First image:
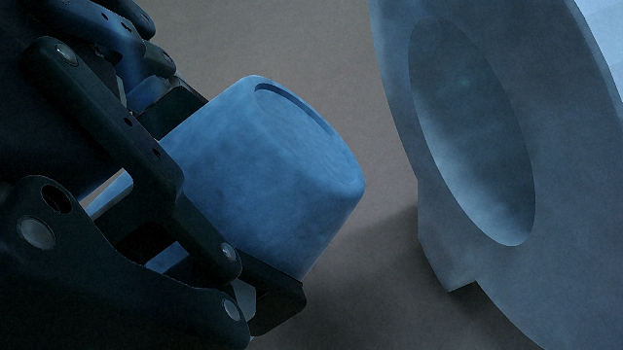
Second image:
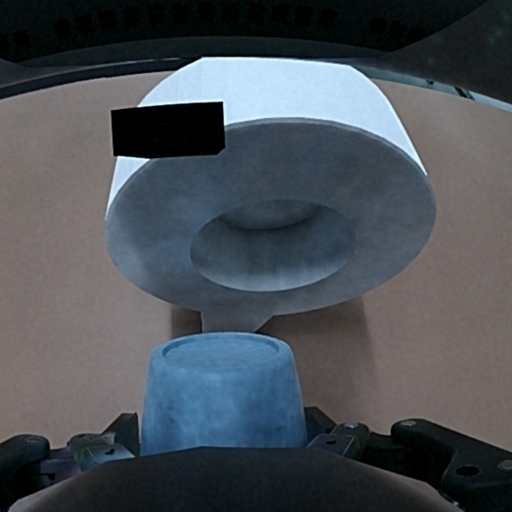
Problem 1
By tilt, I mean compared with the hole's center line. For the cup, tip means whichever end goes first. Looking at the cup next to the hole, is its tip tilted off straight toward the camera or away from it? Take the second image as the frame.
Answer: Its tip is tilted off toward the camera.

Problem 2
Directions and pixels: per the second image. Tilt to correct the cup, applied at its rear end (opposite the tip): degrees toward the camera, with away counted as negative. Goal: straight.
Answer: 34°

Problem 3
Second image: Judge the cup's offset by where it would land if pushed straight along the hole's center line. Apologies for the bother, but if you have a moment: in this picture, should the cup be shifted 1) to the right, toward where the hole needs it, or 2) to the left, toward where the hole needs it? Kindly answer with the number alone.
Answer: 1

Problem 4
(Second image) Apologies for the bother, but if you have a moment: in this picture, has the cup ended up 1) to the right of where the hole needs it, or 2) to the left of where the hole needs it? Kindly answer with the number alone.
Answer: 2

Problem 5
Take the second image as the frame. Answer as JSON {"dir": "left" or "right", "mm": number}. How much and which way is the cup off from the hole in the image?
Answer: {"dir": "left", "mm": 23.5}

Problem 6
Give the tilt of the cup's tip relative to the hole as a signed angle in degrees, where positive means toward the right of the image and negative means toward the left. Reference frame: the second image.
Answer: +2°

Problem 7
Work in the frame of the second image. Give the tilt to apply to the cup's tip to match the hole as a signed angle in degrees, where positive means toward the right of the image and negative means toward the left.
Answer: -2°
